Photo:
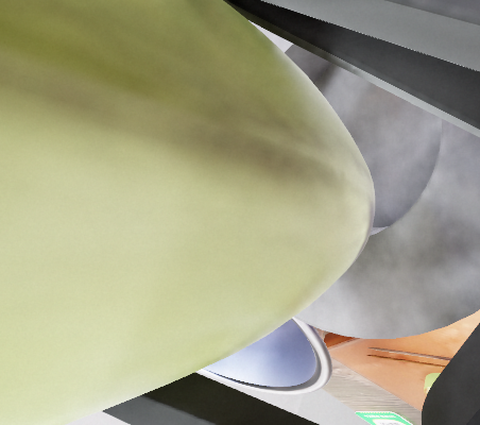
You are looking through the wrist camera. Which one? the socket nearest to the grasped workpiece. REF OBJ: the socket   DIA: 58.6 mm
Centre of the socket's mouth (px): [332, 135]
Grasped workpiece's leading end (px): [300, 206]
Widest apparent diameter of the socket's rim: 220 px
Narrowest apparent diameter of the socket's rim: 188 px
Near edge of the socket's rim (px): [442, 123]
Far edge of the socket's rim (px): [251, 144]
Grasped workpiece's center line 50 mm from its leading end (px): [144, 185]
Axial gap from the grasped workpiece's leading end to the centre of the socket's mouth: 8 mm
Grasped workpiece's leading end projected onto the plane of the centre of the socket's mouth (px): [315, 203]
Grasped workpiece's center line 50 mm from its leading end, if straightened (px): [140, 234]

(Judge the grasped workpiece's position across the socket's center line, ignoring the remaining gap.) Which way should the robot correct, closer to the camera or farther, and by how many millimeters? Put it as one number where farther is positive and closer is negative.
-6 mm

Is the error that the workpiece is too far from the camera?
Yes

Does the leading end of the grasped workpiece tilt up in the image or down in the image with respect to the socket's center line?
Down

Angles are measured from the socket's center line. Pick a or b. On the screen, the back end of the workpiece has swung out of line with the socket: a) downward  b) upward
b

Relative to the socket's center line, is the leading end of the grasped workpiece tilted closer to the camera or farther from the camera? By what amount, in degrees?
Farther, 1°
